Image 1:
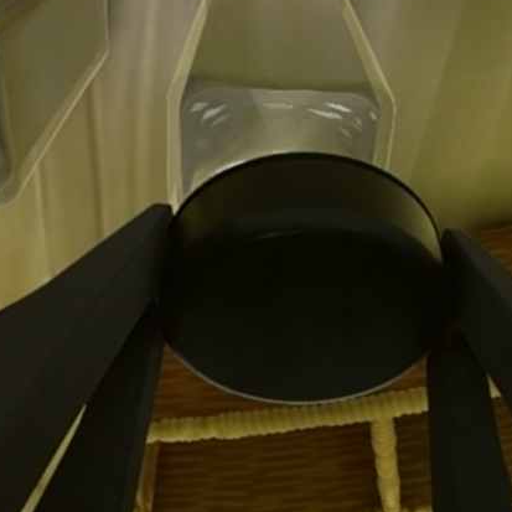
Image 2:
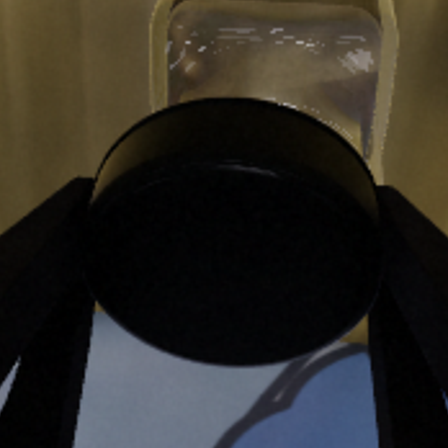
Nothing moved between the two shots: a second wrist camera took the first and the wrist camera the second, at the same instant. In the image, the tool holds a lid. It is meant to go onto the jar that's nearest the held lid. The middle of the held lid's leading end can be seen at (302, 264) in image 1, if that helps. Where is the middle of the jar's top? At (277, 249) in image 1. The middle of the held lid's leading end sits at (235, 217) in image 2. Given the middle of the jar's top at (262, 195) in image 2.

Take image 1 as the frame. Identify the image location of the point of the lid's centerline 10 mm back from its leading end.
(303, 313)
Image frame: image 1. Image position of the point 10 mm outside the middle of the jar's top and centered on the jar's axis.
(278, 291)
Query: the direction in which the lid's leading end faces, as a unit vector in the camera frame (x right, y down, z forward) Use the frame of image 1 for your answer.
[0.00, -0.66, 0.75]
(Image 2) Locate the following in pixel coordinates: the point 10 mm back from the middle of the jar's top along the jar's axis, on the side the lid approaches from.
(258, 242)
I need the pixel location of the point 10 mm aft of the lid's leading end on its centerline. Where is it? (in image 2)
(230, 263)
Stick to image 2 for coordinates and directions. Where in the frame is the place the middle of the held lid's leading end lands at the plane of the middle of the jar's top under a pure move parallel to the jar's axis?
(237, 197)
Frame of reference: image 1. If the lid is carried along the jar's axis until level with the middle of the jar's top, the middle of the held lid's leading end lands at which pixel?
(301, 246)
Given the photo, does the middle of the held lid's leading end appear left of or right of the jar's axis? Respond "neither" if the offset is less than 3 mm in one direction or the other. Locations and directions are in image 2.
left
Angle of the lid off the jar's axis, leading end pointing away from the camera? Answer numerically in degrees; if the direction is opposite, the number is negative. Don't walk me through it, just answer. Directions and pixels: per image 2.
4.8
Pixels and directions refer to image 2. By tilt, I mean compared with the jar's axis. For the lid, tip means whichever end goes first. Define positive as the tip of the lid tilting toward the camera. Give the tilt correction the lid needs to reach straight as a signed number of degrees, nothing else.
4.8
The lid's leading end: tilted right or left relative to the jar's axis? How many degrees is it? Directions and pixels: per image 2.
left, 0.5°
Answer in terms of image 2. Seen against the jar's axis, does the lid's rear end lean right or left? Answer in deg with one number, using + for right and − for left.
0.5
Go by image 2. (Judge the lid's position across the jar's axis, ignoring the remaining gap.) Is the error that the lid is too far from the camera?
Yes
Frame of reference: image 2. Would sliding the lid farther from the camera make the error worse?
Yes
